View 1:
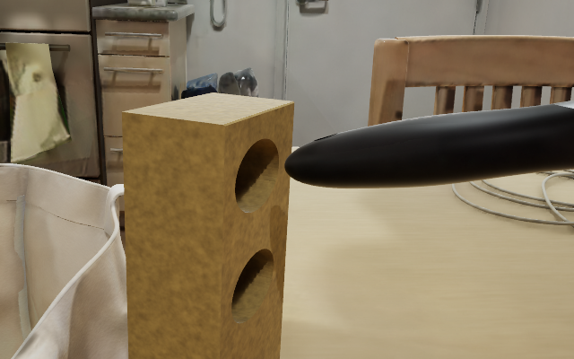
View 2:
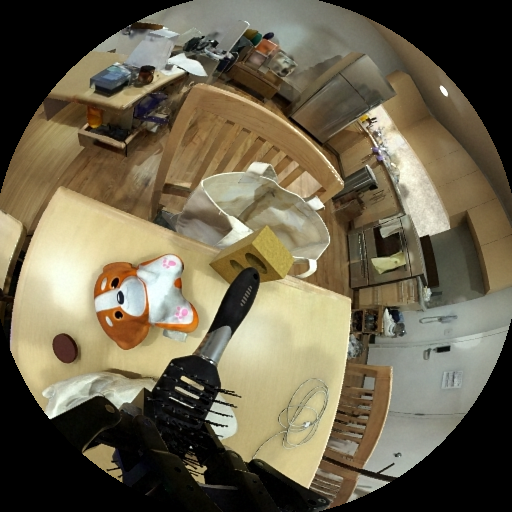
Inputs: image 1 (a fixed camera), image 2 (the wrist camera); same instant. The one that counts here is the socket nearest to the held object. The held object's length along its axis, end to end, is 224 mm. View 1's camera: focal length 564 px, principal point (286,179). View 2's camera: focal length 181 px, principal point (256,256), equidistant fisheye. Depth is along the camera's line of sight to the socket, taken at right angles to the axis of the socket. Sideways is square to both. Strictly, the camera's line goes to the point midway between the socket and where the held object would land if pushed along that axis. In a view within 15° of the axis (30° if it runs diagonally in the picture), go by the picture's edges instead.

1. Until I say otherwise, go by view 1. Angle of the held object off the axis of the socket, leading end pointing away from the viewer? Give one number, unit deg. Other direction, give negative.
4
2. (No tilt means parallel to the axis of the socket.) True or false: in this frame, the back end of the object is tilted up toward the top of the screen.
True
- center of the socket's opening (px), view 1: (258,175)
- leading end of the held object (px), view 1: (286,166)
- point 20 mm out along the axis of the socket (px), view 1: (318,184)
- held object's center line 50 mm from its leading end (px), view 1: (451,148)
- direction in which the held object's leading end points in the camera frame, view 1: [-0.92, 0.09, 0.38]
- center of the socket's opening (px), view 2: (256,263)
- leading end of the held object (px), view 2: (255,269)
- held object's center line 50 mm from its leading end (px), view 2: (236,304)
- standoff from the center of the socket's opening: 8.4 mm
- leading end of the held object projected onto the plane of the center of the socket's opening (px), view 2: (259,264)
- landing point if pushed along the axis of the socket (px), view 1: (261,162)
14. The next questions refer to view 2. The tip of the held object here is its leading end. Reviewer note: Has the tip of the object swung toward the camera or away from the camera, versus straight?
The tip has swung 13° away from the camera.
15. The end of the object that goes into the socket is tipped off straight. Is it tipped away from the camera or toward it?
away
